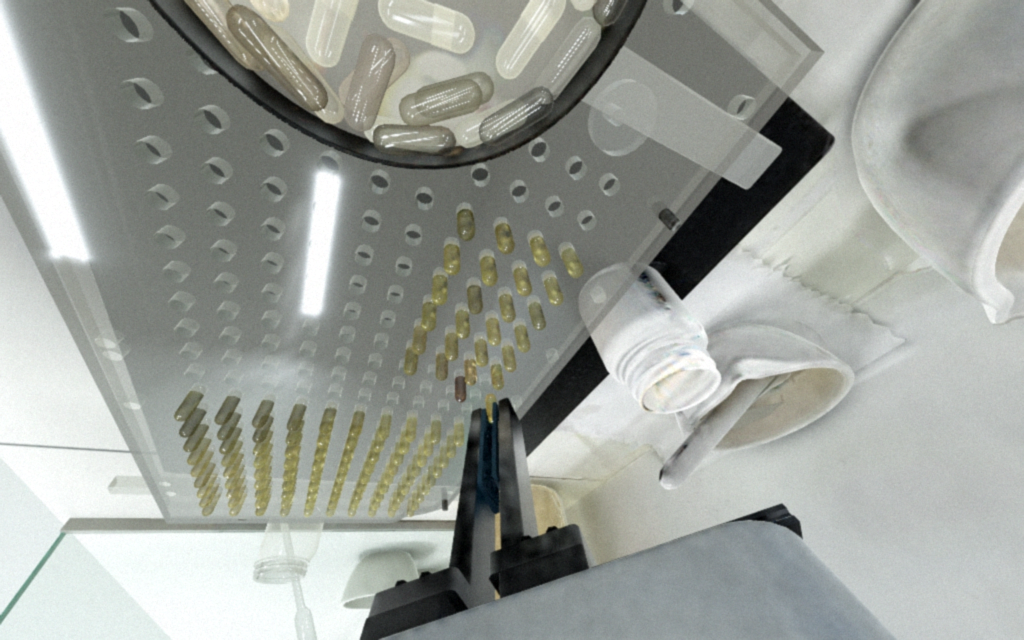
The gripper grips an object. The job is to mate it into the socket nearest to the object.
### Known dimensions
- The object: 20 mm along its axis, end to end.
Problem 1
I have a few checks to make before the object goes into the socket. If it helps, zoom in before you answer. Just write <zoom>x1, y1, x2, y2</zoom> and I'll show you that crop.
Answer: <zoom>450, 360, 550, 460</zoom>
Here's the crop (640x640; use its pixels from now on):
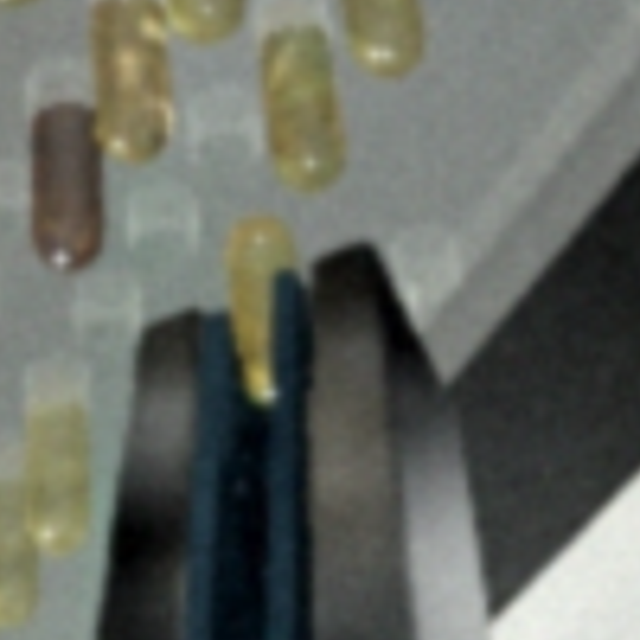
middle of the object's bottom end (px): (256, 224)
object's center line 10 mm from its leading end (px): (268, 310)
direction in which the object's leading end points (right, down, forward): [-0.15, -0.55, 0.82]
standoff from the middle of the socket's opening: 6 mm
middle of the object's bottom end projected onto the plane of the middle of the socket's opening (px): (250, 165)

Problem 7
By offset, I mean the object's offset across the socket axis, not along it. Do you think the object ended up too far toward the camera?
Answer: No

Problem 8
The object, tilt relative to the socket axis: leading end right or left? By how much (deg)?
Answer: 1° left

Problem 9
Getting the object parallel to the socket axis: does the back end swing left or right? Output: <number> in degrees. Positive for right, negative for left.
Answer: -1

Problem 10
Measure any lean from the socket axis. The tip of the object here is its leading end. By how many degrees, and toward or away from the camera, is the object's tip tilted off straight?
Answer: 9 degrees, away from the camera.

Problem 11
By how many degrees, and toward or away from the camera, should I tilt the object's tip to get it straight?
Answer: 9 degrees, toward the camera.
